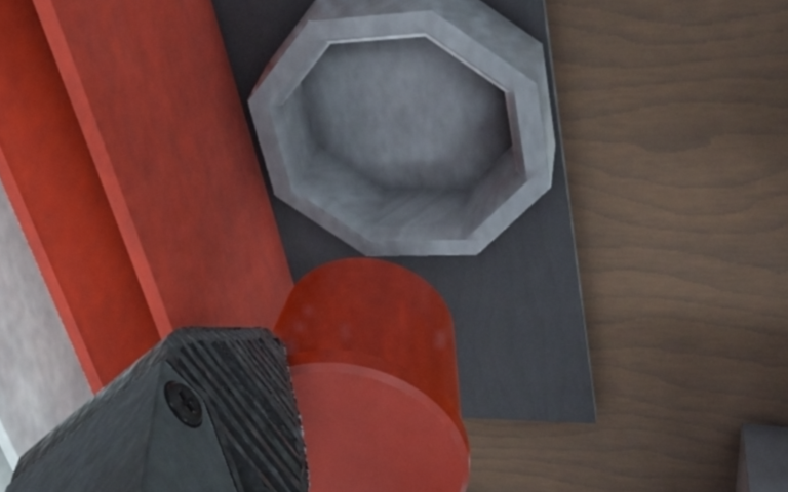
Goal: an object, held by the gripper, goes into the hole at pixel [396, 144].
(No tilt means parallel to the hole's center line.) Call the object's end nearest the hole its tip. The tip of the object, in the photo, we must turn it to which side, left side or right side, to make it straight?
right
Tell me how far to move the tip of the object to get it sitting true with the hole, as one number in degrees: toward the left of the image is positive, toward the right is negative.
-4°
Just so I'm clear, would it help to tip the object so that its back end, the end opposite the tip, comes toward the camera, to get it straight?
No
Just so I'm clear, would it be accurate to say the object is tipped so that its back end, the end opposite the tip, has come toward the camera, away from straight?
Yes
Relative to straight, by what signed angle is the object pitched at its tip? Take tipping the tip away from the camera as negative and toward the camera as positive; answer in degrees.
-6°
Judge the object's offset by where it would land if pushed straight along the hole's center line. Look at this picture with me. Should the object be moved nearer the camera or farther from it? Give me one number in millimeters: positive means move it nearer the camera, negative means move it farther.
+29.4 mm
